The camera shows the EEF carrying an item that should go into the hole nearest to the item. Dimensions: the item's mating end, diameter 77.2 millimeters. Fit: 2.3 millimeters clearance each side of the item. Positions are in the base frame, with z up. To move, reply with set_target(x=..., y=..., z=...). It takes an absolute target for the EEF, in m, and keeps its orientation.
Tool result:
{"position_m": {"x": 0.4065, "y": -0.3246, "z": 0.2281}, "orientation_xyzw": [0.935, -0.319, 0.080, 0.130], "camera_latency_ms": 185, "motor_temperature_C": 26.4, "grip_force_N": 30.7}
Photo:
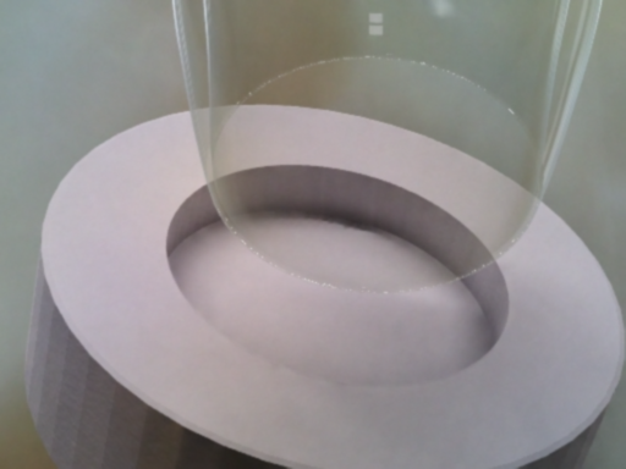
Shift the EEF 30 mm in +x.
set_target(x=0.4365, y=-0.3246, z=0.2281)
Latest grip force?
30.7 N
